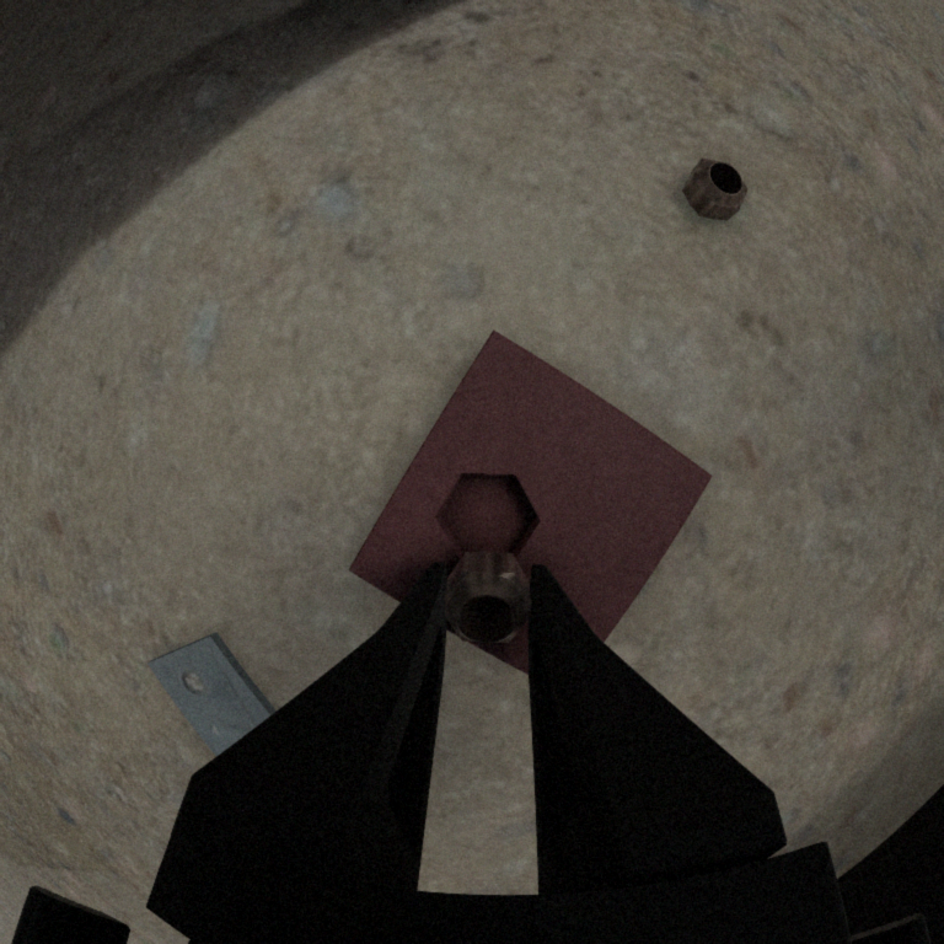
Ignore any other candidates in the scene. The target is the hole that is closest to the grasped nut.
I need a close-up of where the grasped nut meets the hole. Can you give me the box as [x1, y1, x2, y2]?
[350, 340, 670, 660]
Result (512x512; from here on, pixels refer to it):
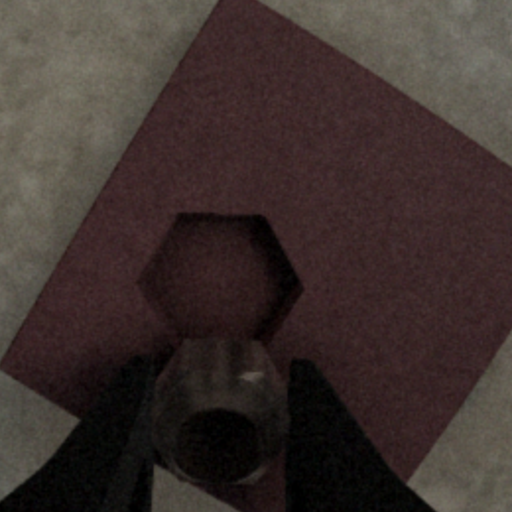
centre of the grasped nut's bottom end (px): (220, 390)
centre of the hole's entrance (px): (220, 286)
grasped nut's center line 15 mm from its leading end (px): (218, 445)
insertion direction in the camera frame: [0.03, -0.09, 1.00]
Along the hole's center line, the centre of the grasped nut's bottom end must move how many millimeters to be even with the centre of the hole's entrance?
Hard to tell when looking along the axis: roughly 2 to 16 mm. A side view would settle it.
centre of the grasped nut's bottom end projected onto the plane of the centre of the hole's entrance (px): (220, 374)
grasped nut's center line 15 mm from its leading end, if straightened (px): (220, 425)
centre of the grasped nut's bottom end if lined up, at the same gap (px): (220, 296)
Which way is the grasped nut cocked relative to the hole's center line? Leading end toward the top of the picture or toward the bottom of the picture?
up
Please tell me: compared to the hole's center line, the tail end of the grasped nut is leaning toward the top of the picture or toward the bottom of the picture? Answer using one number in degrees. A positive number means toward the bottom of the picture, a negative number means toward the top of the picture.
12.1
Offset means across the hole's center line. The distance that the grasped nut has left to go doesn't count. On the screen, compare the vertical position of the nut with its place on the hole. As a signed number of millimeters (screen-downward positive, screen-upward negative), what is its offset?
+14.9 mm
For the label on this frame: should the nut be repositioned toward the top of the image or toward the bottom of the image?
Top
